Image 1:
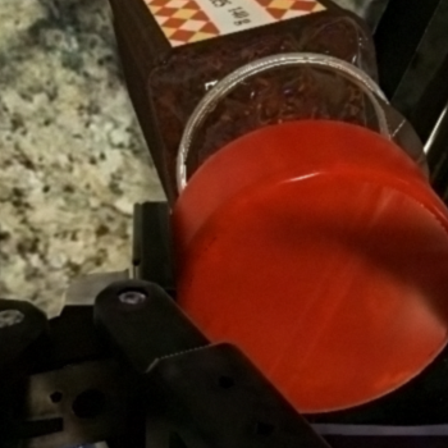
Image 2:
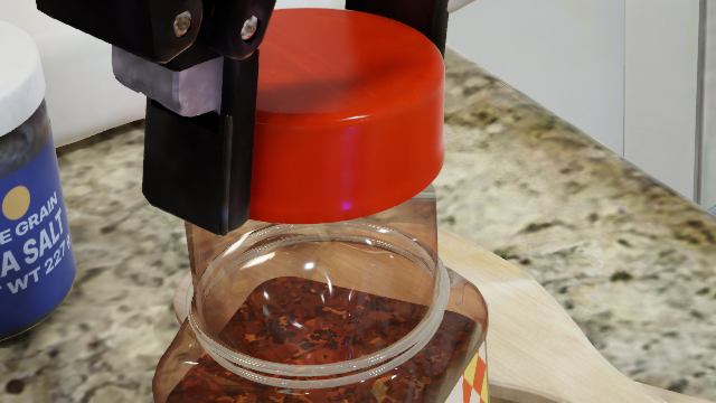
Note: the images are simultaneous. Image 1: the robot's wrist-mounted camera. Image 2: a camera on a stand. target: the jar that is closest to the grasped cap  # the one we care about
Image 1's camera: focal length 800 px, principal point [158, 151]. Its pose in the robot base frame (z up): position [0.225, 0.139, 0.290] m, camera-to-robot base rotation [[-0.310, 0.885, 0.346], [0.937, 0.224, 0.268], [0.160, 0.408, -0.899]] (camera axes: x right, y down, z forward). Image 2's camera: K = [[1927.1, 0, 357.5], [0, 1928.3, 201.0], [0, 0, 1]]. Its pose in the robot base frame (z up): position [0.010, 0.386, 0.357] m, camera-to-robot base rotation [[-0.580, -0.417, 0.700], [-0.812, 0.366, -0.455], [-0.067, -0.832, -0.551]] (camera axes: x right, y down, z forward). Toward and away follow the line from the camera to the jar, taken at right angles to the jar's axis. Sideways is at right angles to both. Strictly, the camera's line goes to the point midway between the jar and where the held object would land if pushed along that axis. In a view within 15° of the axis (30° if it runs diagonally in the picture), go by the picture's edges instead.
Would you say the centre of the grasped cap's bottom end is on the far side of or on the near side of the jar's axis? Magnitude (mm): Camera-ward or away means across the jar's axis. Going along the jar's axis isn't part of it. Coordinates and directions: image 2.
8 mm to the far side
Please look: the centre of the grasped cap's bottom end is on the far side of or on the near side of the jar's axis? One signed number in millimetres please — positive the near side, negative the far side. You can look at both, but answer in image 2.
-8
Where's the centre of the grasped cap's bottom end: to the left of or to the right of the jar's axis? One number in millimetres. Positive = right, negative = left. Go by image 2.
0
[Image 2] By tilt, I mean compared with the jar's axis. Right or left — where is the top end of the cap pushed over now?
It is pushed over to the right.
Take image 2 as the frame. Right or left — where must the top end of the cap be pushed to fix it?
It must be pushed to the left.
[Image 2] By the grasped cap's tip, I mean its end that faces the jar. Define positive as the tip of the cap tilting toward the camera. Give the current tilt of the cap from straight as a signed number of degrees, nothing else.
6
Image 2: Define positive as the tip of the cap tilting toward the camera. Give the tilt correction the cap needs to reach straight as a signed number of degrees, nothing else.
-6
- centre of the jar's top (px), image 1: [318, 203]
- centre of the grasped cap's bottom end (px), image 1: [300, 241]
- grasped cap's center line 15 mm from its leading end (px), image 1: [315, 281]
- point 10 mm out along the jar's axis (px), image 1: [335, 226]
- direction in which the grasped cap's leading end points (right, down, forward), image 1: [-0.03, -0.41, 0.91]
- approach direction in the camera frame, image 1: [-0.16, -0.41, 0.90]
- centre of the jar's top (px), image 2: [309, 206]
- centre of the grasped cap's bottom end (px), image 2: [304, 158]
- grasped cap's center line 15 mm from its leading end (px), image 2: [304, 90]
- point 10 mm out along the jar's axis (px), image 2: [305, 163]
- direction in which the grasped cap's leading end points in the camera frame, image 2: [-0.01, 0.89, 0.46]
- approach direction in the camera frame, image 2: [0.07, 0.83, 0.55]
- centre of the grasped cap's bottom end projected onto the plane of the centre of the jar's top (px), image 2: [307, 184]
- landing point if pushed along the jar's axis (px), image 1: [290, 226]
